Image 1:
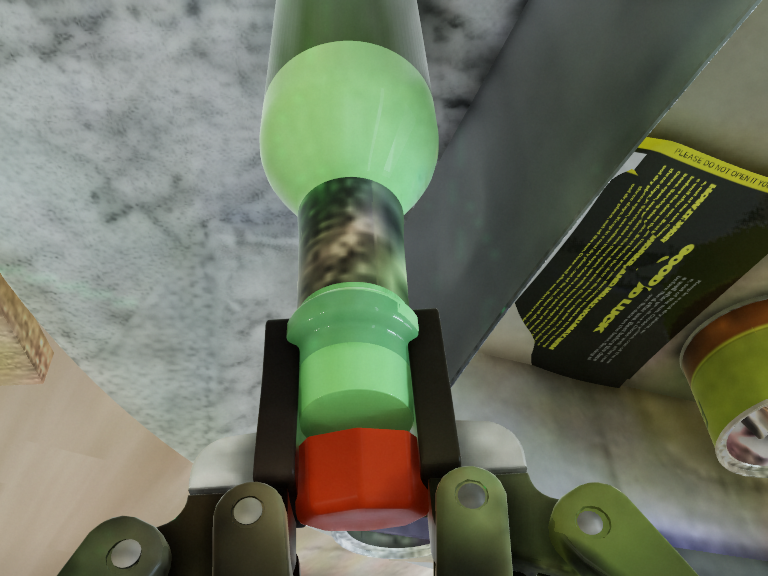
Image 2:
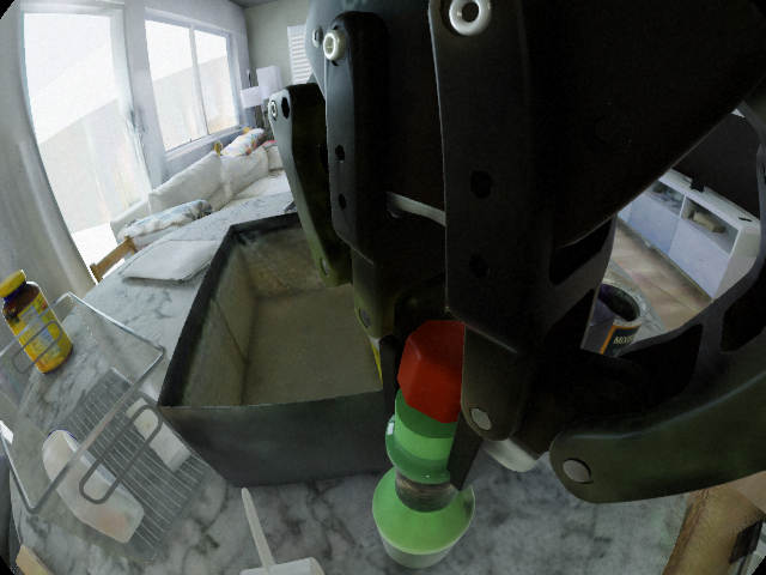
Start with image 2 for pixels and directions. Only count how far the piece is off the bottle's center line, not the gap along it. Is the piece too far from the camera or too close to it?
Too far from the camera, by 2.1 mm.

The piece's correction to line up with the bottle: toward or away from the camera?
Toward

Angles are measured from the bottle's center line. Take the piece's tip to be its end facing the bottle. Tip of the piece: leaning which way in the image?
Left

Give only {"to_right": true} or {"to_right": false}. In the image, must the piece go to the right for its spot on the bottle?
{"to_right": false}

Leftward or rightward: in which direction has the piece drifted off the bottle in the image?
Rightward

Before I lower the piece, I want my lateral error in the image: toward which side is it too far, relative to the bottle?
The right.

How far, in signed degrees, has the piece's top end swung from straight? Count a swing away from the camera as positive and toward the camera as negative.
+12.5°

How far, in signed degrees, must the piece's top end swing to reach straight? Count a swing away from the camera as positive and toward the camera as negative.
-12.5°
